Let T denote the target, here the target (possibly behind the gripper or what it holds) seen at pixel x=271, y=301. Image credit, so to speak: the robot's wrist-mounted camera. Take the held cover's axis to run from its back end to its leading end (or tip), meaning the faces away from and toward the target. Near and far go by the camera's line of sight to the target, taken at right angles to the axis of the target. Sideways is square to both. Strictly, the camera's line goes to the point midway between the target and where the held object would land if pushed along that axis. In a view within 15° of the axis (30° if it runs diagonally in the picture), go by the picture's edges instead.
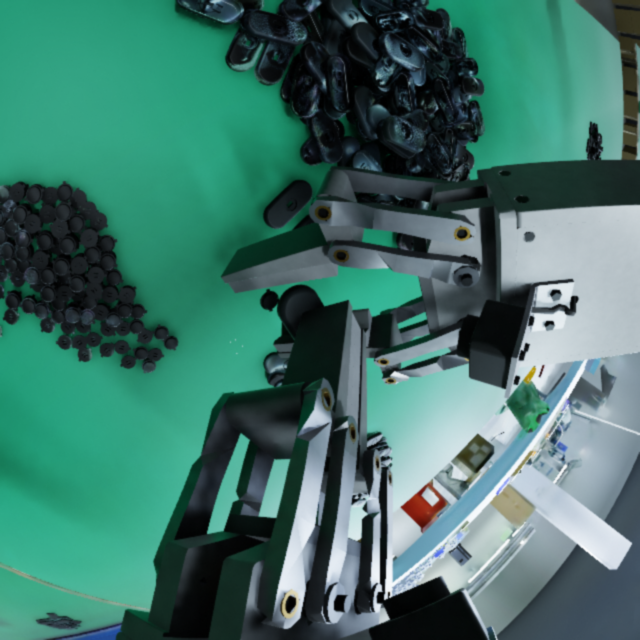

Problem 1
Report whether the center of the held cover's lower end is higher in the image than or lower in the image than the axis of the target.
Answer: Higher

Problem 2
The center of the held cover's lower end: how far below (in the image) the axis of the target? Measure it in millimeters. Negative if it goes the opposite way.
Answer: -4.3

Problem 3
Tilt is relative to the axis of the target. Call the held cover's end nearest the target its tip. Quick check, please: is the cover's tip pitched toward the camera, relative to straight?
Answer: No

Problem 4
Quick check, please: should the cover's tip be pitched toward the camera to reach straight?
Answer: Yes
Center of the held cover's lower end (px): (308, 324)
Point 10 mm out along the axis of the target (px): (278, 308)
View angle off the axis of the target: 35°
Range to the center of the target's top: 18.3 cm
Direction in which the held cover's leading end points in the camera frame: [-0.49, -0.38, 0.78]
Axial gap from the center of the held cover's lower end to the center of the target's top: 34.8 mm
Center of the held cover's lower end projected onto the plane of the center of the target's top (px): (277, 297)
